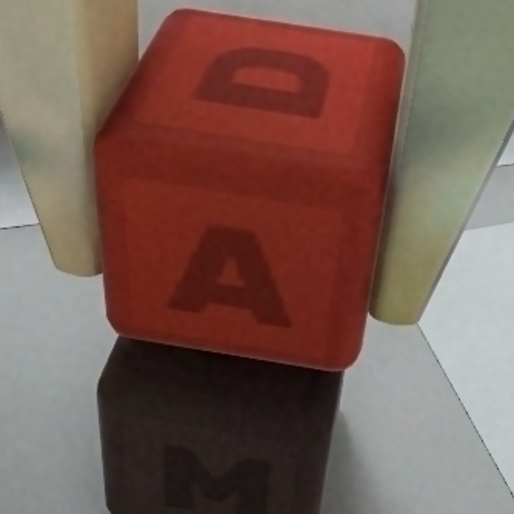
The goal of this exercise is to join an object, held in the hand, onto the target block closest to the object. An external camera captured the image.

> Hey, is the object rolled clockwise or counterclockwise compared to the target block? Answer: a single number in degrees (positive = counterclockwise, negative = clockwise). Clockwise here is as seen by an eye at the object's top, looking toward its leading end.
0
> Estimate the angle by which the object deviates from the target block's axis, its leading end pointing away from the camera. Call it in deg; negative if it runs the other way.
1
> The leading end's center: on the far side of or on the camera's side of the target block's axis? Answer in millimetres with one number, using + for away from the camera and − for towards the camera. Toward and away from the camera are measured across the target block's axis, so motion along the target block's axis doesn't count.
0
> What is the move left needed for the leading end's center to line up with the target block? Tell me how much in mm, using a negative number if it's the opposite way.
2
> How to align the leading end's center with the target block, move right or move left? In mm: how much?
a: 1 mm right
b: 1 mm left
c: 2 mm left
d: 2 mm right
c
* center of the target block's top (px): [237, 317]
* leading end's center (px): [254, 274]
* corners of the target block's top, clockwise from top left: [164, 232], [355, 263], [326, 421], [97, 382]
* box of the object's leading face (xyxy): [107, 187, 377, 381]
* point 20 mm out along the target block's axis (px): [242, 217]
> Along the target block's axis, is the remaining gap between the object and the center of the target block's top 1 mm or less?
no
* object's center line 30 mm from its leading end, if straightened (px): [265, 104]
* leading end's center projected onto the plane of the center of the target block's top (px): [252, 317]
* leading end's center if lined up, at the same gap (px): [239, 274]
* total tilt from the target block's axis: 1 degree
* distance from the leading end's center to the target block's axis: 2 mm
